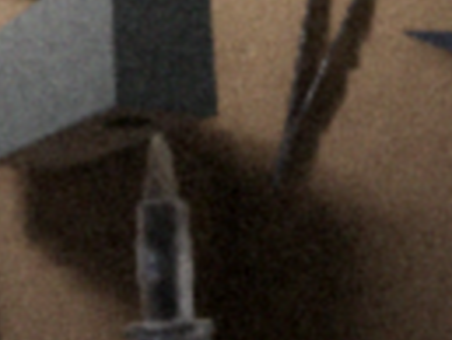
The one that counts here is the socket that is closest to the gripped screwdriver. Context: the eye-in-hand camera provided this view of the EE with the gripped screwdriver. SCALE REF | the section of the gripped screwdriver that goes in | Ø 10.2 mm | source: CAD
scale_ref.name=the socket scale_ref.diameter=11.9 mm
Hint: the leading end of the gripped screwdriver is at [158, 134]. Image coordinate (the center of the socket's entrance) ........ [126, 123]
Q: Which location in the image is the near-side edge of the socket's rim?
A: [126, 117]

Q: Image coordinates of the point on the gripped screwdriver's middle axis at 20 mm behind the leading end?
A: [163, 231]

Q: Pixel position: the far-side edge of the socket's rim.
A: [127, 128]

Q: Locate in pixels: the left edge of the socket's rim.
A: [100, 125]

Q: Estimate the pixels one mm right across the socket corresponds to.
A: 4.4

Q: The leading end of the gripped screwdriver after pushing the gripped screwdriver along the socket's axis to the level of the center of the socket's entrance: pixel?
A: [156, 98]

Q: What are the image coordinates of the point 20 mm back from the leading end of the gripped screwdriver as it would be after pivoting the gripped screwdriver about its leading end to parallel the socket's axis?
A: [164, 231]

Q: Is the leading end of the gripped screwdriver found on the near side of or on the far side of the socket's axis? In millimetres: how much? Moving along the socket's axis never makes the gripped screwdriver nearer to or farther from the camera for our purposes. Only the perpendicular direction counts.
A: Can't tell exactly from this view: somewhere between 26.0 mm to the near side and 11.0 mm to the near side. I'd look again from closer, or from another side.

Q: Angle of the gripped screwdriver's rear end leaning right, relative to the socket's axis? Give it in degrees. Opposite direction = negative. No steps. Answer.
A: -1

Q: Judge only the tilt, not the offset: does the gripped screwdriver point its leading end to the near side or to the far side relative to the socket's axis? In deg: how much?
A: 1° to the near side
